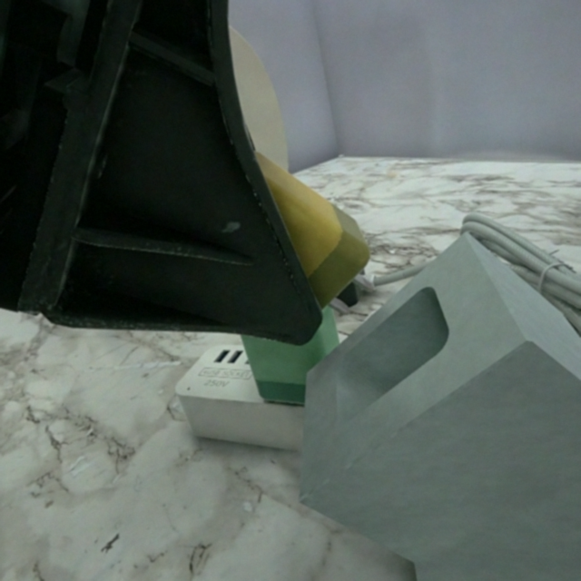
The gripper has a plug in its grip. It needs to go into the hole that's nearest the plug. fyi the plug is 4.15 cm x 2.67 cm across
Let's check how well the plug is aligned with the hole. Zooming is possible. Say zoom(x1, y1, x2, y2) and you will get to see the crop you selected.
zoom(261, 160, 581, 480)
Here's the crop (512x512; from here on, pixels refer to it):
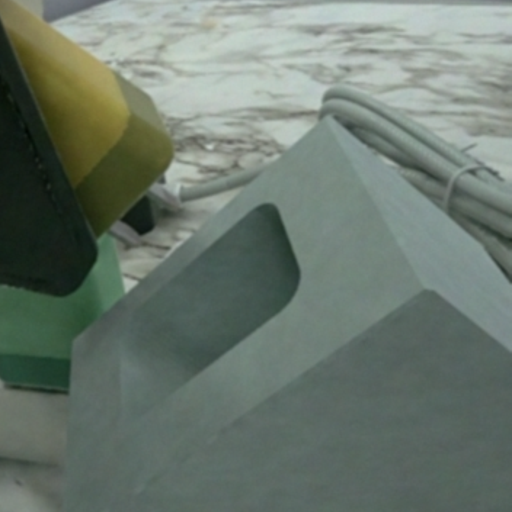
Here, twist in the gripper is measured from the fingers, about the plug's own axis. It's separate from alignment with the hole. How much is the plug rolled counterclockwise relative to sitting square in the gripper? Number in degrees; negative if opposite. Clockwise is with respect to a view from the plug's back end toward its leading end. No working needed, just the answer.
-6
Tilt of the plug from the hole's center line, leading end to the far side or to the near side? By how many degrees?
Far side, 11°
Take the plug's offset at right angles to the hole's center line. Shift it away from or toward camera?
Toward
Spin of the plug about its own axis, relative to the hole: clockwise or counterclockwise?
Counterclockwise
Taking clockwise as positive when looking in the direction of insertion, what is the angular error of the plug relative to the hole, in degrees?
-3°
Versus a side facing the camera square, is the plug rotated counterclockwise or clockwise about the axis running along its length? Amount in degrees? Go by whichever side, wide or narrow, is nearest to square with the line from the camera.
Clockwise, 24°
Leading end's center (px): (157, 223)
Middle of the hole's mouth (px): (197, 310)
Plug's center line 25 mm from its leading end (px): (72, 173)
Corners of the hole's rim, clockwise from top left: (119, 324), (272, 191), (308, 290), (121, 432)
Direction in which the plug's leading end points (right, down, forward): [0.78, 0.43, 0.45]
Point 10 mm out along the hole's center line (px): (158, 283)
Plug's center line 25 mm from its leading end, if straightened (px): (70, 161)
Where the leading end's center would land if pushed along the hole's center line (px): (173, 235)
